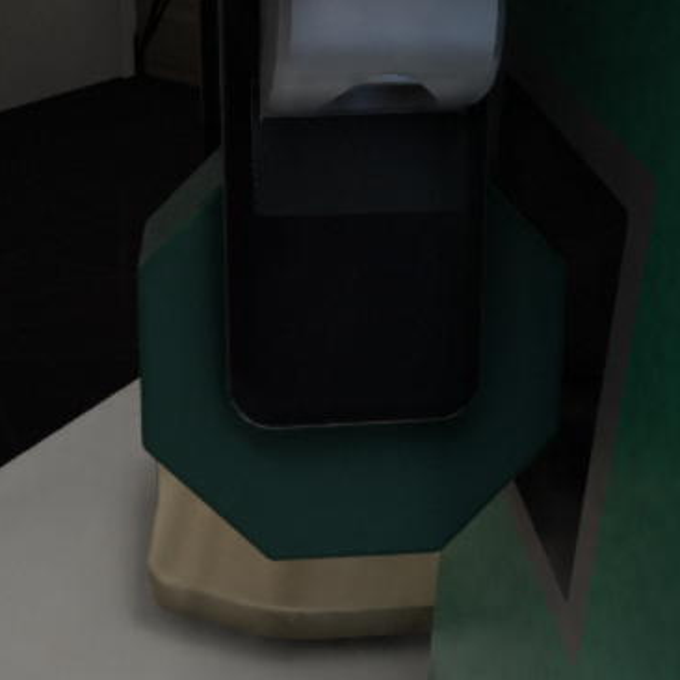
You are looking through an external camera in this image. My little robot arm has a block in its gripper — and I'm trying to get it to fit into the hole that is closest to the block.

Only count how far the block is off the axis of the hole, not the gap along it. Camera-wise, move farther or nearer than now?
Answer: Nearer
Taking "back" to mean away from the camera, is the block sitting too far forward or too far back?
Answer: too far back
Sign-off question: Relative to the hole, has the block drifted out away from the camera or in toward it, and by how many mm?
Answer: Out away from the camera, 6 mm
